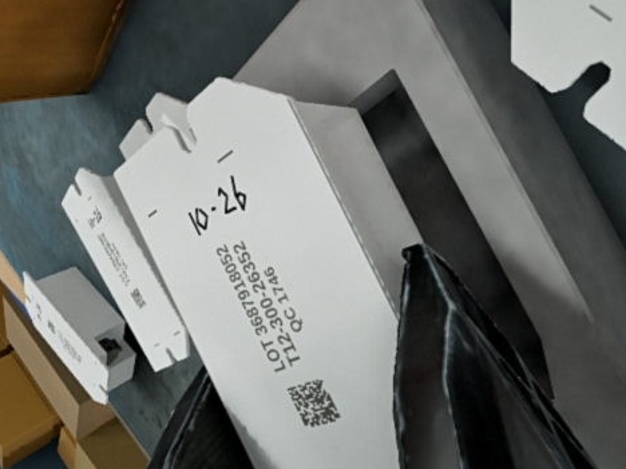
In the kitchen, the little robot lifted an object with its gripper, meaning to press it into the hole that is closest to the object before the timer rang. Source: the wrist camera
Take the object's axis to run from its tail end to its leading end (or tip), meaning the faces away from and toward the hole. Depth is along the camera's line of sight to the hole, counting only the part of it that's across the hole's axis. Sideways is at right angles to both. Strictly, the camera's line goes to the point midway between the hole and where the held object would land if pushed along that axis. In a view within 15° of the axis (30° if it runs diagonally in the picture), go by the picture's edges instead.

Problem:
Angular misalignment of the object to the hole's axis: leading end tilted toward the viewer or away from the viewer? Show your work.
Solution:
If it were straight, the object would be seen about 42° from end-on
It's seen about 28° from end-on
Its tail end leans 42 - 28 = 14° toward the viewer, so its leading end points away from the viewer
Answer: away

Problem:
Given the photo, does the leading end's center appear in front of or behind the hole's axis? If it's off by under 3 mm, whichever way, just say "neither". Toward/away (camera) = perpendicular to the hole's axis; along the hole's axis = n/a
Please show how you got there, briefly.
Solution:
Leading end at (344, 294), hole at (387, 277)
Gap along the axis ≈ 6.3 mm
Pushed straight in, it lands at (360, 283)
Its miss has a component of 25.1 px away from the viewer
Scale that way ≈ 3.73 px/mm
Offset = 25.1 / 3.73 = 6.7 mm
Answer: behind

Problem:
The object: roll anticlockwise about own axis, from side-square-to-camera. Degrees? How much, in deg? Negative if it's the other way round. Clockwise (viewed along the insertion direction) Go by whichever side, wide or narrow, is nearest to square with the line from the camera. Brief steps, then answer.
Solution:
Across its leading end, its midline runs from (278, 160) to (412, 430)
Square to the camera, that would run from (261, 175) to (435, 423)
So it's rolled about 10° clockwise
Answer: -10

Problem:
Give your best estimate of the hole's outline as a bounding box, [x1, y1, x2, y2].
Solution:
[251, 67, 579, 427]

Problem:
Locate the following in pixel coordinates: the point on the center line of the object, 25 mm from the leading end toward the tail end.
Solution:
(285, 334)

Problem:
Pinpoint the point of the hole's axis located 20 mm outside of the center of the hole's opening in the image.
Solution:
(332, 317)

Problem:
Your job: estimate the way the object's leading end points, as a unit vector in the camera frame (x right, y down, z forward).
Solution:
[0.54, -0.23, 0.81]
